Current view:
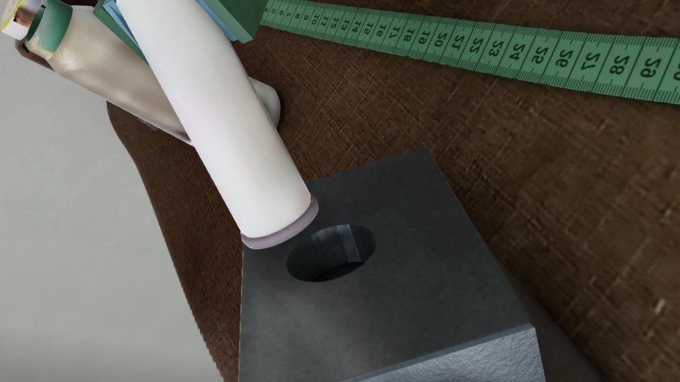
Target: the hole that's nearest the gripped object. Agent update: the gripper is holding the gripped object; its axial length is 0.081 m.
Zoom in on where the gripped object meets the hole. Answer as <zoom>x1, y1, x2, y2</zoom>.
<zoom>90, 0, 470, 380</zoom>
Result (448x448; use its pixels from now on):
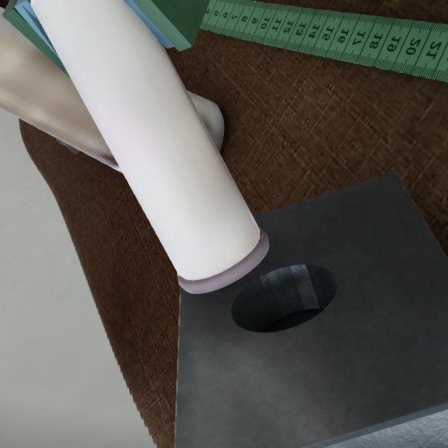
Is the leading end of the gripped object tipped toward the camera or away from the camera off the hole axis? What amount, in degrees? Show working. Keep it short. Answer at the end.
If it were straight, the gripped object would be seen about 62° from end-on
It's seen about 68° from end-on
Its rear end leans 68 - 62 = 6° away from the camera, so its leading end points toward the camera
Answer: 6° toward
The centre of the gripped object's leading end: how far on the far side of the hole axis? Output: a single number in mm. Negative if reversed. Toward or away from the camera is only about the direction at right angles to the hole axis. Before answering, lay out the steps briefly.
Leading end at (226, 263), hole at (283, 296)
Gap along the axis ≈ 8.0 mm
Pushed straight in, it lands at (236, 291)
Its miss has a component of 21.4 px away from the camera
Scale that way ≈ 2.19 px/mm
Offset = 21.4 / 2.19 = 9.8 mm
Answer: 9.8
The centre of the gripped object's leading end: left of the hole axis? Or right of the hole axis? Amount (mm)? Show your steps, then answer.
Leading end at (226, 263), hole at (283, 296)
Gap along the axis ≈ 8.0 mm
Pushed straight in, it lands at (236, 291)
Its miss has a component of 42.1 px left
Scale that way ≈ 4.33 px/mm
Offset = 42.1 / 4.33 = 9.7 mm
Answer: 9.7 mm left
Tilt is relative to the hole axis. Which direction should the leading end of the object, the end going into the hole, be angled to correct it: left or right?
left
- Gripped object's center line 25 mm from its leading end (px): (174, 172)
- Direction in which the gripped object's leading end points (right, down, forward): [0.42, 0.83, 0.37]
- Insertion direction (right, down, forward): [0.28, 0.85, 0.45]
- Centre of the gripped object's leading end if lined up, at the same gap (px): (273, 267)
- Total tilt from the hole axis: 9°
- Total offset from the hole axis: 13.8 mm
